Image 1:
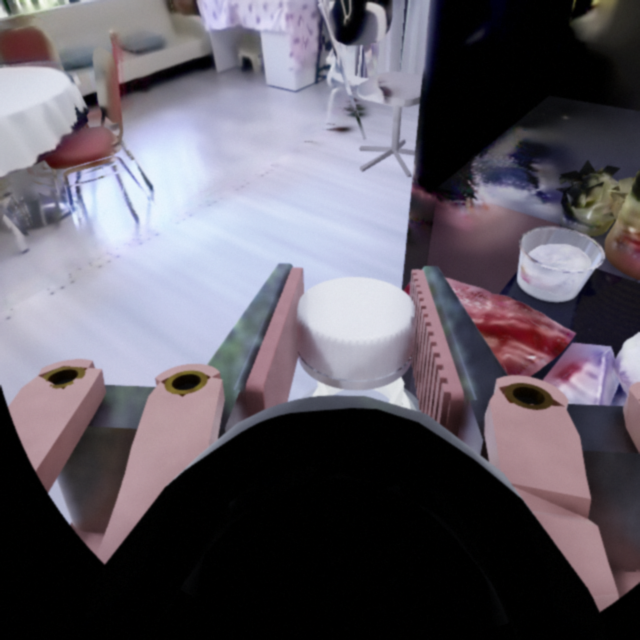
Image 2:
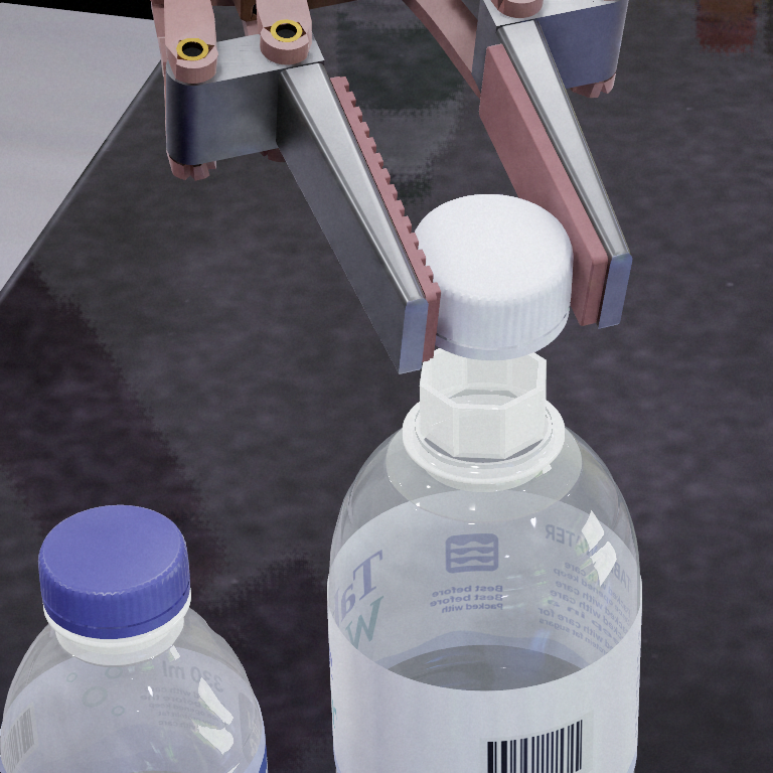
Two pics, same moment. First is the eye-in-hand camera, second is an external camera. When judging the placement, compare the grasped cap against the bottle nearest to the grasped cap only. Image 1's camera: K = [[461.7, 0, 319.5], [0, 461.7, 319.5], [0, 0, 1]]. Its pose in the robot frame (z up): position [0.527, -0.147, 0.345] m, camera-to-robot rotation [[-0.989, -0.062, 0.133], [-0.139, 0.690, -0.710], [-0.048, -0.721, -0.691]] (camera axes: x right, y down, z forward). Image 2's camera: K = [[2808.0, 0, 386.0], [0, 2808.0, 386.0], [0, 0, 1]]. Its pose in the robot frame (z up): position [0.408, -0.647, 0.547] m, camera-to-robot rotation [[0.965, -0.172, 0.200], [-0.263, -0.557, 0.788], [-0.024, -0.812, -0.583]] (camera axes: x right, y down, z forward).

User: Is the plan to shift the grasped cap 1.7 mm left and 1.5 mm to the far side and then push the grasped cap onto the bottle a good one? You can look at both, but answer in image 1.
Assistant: No. That move goes the wrong way. Swing the grasped cap's tail end 10° to the near side, pivoting on its leading end. Shift the grasped cap 1.7 mm right and 1.5 mm to the far side. Then guide it straight on.
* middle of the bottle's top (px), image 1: (360, 380)
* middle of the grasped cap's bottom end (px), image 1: (354, 351)
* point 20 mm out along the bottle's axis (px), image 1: (361, 332)
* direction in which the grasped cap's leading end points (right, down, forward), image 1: [0.02, 0.83, 0.56]
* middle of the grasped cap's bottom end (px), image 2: (488, 303)
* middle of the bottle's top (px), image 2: (483, 372)
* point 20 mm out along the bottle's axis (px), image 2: (482, 284)
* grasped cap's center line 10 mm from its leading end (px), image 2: (490, 264)
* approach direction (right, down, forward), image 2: [0.02, 0.81, 0.58]
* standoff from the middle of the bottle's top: 14.2 mm
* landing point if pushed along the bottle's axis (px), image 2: (488, 366)
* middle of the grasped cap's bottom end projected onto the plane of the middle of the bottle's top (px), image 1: (354, 384)

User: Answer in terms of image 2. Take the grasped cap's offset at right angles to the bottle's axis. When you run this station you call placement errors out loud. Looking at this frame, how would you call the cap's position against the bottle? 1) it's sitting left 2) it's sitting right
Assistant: 2

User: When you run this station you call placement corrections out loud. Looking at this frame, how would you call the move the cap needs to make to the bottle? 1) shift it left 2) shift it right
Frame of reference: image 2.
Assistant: 1
